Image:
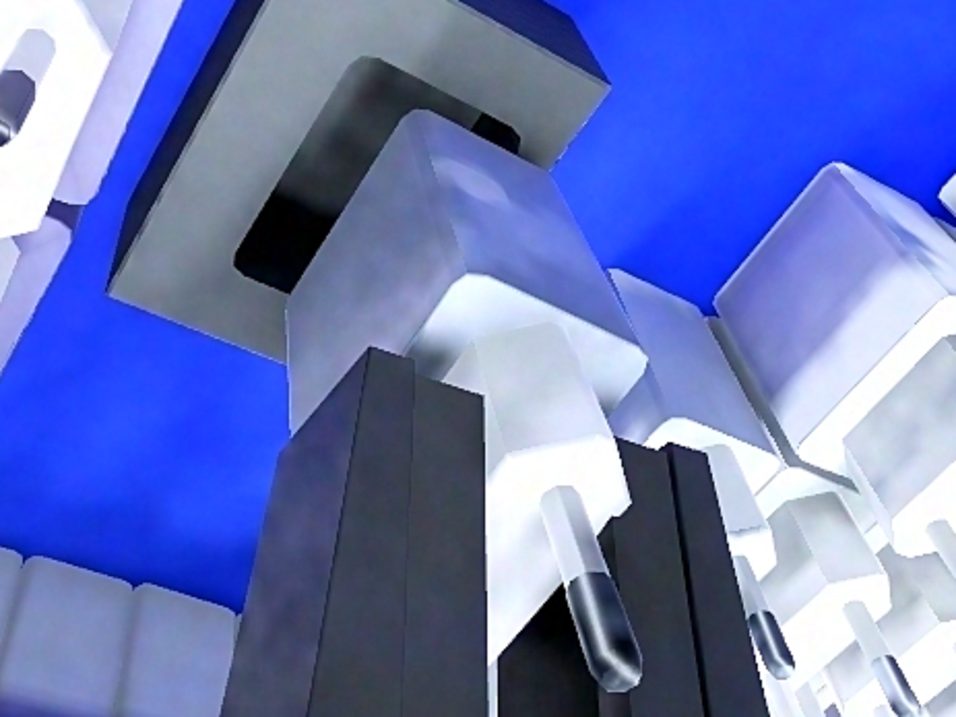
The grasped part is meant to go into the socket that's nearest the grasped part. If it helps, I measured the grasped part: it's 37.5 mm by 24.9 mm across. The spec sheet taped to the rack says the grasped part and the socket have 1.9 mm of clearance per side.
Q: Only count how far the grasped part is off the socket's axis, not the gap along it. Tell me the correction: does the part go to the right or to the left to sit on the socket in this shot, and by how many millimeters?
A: To the left, 5.4 millimeters
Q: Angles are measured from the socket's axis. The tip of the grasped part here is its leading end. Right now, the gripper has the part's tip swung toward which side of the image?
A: Left
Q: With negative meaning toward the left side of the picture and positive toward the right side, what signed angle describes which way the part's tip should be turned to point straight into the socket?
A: +2.0°
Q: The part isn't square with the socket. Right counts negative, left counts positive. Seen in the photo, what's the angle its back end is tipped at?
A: -2.0°
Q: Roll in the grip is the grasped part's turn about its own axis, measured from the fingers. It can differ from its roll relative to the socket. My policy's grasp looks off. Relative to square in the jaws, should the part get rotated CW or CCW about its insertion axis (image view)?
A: CCW
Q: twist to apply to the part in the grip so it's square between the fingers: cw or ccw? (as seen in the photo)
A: ccw
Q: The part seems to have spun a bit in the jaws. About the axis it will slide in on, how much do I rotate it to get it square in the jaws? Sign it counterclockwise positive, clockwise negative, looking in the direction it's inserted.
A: 5.4°
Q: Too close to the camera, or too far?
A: Too far.
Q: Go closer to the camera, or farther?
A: Closer.
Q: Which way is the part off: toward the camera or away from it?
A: Away from the camera, 2.0 mm.
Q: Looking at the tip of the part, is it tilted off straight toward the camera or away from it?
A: Away
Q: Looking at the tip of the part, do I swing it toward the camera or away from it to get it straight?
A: Toward
